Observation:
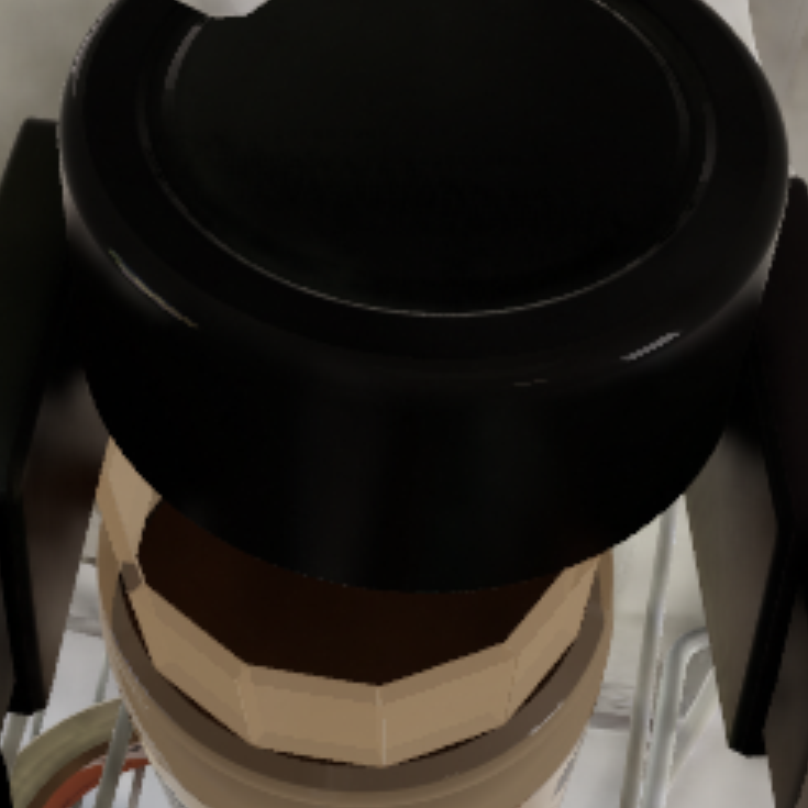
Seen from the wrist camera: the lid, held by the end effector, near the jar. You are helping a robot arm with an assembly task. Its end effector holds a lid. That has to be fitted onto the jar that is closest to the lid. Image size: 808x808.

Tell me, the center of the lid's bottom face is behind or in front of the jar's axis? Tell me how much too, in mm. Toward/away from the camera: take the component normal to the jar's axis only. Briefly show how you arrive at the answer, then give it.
Leading end at (410, 321), jar at (352, 464)
Gap along the axis ≈ 15.9 mm
Pushed straight on, it lands at (405, 428)
Its miss has a component of 38.3 px away from the viewer
Scale that way ≈ 11.76 px/mm
Offset = 38.3 / 11.76 = 3.3 mm
So: behind, 3.3 mm

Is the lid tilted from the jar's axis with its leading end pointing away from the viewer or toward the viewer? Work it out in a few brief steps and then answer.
If it were straight, the lid would be seen about 31° from end-on
It's seen about 41° from end-on
Its rear end leans 41 - 31 = 10° away from the viewer, so its leading end points toward the viewer
So: toward

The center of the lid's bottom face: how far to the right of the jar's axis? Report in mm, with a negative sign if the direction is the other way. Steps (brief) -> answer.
Leading end at (410, 321), jar at (352, 464)
Gap along the axis ≈ 15.9 mm
Pushed straight on, it lands at (405, 428)
Its miss has a component of 51.6 px to the right
Scale that way ≈ 13.68 px/mm
Offset = 51.6 / 13.68 = 3.8 mm
So: +3.8

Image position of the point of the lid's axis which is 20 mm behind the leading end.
(427, 103)
